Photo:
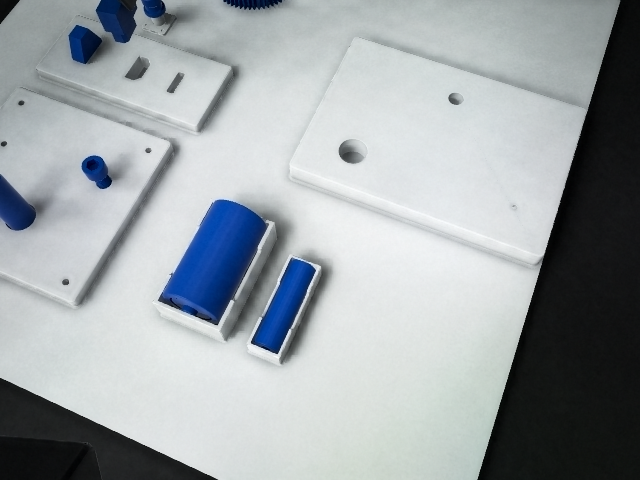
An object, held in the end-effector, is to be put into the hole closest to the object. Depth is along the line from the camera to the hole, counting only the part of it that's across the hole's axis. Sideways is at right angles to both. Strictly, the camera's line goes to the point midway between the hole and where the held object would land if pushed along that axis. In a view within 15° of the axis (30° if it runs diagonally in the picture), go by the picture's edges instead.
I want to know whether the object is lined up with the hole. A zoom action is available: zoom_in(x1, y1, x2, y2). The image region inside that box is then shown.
zoom_in(60, 0, 200, 140)
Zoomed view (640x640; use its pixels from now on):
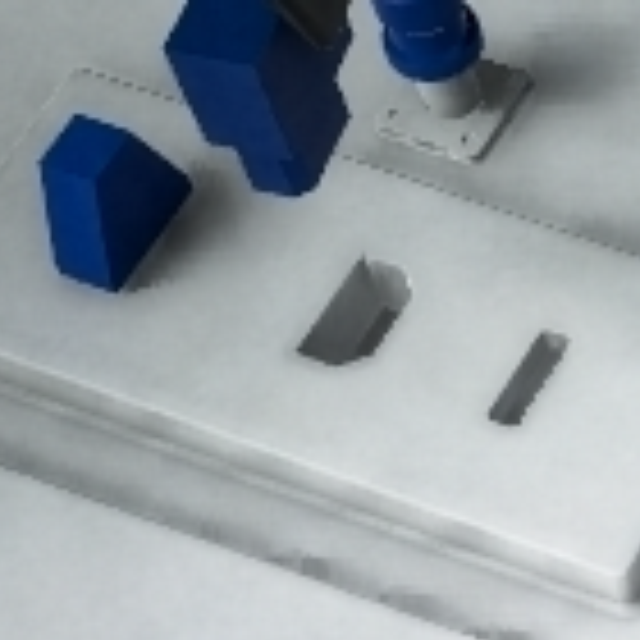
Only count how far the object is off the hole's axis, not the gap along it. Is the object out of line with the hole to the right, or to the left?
right
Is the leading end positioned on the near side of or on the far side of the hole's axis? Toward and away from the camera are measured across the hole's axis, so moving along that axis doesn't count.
far side
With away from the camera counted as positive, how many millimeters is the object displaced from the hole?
1.8 mm
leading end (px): (305, 146)
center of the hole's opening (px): (360, 313)
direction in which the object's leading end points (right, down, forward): [0.01, 0.40, 0.91]
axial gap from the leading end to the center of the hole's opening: 0.0297 m
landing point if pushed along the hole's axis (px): (368, 300)
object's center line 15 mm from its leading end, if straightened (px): (269, 60)
